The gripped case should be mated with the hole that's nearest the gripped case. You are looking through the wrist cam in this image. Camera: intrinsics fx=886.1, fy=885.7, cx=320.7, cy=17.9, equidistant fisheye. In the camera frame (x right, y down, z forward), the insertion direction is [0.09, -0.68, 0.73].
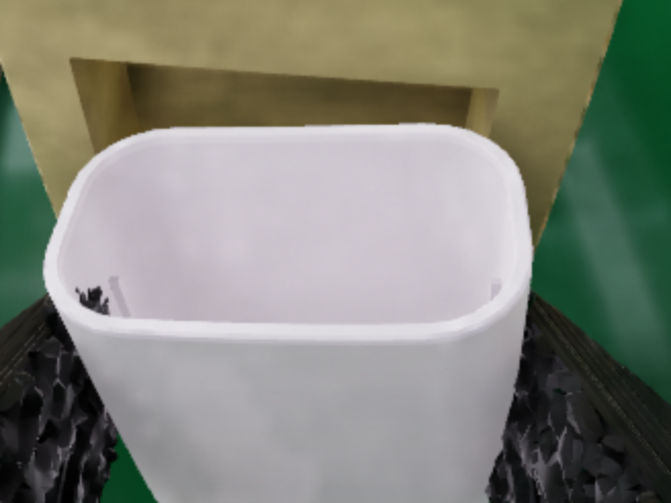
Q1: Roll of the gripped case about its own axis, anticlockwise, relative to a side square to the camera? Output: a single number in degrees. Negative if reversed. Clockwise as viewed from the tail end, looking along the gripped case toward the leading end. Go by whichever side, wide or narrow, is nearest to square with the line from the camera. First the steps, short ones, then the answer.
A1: Across its leading end, its midline runs from (170, 255) to (467, 255)
Square to the camera, that would run from (167, 240) to (465, 270)
So it's rolled about 9° anticlockwise
Answer: 9
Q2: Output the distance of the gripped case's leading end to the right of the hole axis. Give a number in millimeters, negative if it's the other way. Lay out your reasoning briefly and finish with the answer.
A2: Leading end at (316, 257), hole at (283, 195)
Gap along the axis ≈ 7.9 mm
Pushed straight in, it lands at (321, 204)
Its miss has a component of 39.5 px to the right
Scale that way ≈ 8.1 px/mm
Offset = 39.5 / 8.1 = 4.9 mm
Answer: 4.9
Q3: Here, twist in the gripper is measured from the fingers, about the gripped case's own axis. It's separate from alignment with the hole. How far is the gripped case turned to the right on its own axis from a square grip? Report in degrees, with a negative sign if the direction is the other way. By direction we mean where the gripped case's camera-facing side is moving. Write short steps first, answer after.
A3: Across its leading end, its midline runs from (170, 255) to (467, 255)
Square in the fingers, that would run from (167, 243) to (466, 267)
So it's rolled about 7° to the left
Answer: -7
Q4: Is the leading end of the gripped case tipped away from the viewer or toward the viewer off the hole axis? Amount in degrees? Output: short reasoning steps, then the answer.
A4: If it were straight, the gripped case would be seen about 59° from end-on
It's seen about 50° from end-on
Its tail end leans 59 - 50 = 9° toward the viewer, so its leading end points away from the viewer
Answer: 9° away
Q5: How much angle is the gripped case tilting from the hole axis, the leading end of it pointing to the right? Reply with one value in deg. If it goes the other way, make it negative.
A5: 0
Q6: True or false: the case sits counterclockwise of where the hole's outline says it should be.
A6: True.
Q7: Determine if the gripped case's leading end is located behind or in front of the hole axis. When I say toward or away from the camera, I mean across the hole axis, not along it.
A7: Behind
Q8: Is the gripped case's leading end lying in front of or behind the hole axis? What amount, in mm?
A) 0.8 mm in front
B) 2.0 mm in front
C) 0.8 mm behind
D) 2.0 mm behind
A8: C
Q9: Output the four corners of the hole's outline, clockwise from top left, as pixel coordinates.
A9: (68, 57), (500, 88), (448, 294), (128, 266)
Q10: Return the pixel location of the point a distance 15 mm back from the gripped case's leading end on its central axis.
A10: (305, 361)
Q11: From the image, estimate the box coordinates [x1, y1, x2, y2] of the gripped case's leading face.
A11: [131, 120, 472, 354]
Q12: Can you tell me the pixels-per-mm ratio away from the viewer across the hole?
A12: 4.6
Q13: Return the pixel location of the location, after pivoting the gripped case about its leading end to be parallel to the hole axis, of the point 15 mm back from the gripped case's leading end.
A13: (303, 371)
